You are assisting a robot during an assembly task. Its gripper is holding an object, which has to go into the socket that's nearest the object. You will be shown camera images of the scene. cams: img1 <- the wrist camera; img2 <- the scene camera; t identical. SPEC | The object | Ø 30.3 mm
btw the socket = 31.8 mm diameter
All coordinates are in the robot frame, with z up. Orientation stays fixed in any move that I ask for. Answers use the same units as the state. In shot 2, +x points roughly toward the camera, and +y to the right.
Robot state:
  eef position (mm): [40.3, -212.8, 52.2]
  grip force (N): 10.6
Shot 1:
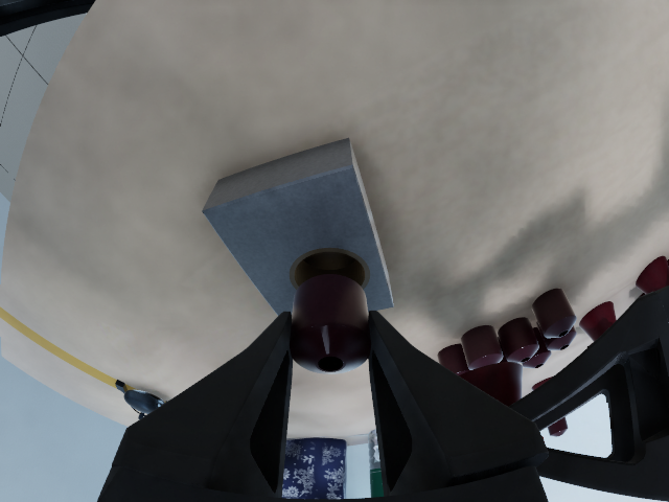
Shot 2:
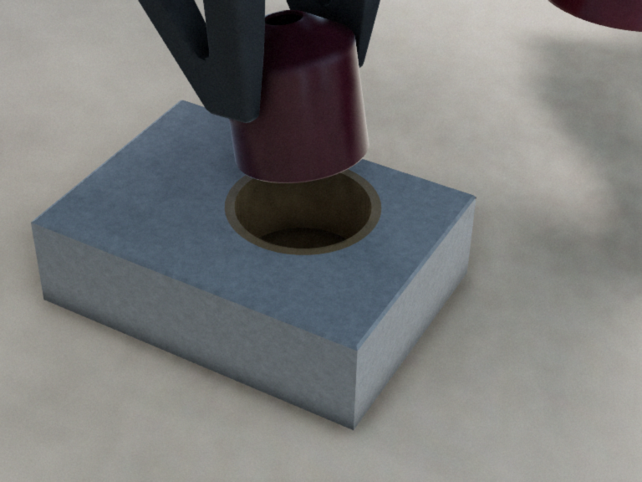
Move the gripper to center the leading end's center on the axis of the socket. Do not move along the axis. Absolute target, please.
[40.7, -212.4, 52.2]
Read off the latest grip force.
10.6 N
